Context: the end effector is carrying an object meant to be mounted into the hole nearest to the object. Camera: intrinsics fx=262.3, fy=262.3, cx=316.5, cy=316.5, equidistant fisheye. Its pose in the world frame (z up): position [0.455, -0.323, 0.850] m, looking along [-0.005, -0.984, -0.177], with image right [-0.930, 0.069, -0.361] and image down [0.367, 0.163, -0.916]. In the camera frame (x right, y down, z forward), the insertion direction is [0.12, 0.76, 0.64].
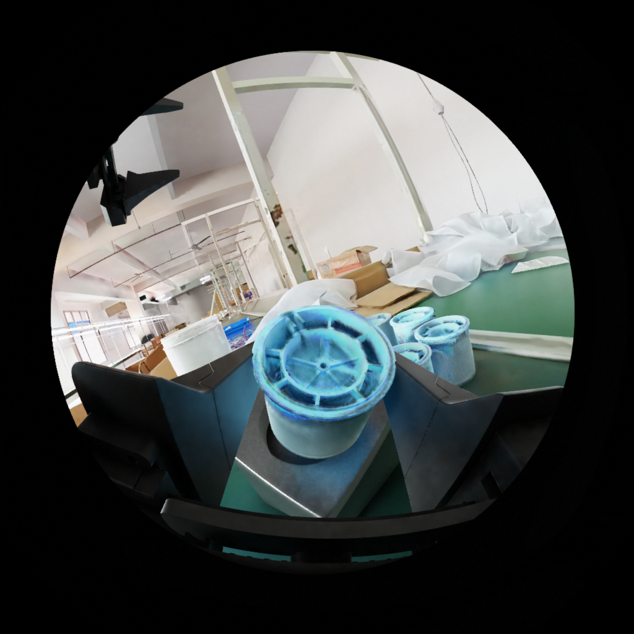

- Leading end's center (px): (316, 414)
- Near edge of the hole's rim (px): (317, 462)
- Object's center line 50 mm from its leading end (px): (324, 358)
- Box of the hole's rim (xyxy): [258, 382, 352, 465]
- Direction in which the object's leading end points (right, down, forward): [-0.06, 0.74, 0.67]
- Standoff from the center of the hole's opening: 6.0 mm
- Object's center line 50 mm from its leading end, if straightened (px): (301, 354)
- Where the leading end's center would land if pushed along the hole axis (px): (318, 419)

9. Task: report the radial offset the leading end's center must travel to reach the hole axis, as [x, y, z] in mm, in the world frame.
[7.5, -1.1, 2.0]

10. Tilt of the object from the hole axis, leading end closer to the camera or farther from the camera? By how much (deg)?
Farther, 5°

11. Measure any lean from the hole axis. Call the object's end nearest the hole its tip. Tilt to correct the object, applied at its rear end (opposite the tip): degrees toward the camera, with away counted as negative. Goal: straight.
-5°

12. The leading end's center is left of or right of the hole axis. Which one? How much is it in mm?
Right, 7.6 mm

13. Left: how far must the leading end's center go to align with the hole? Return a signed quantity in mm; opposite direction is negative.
7.6

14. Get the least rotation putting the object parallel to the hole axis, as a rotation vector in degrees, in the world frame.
[5, 9, -4]

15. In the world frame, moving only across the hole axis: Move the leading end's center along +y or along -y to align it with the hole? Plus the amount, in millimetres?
-y, 1.1 mm

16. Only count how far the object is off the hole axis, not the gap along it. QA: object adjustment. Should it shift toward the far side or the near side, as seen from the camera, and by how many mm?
Far side, 2.2 mm

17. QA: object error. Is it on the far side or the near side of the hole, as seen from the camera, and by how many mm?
Near side, 2.2 mm

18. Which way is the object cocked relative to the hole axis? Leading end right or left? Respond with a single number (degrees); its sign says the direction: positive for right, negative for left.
-9
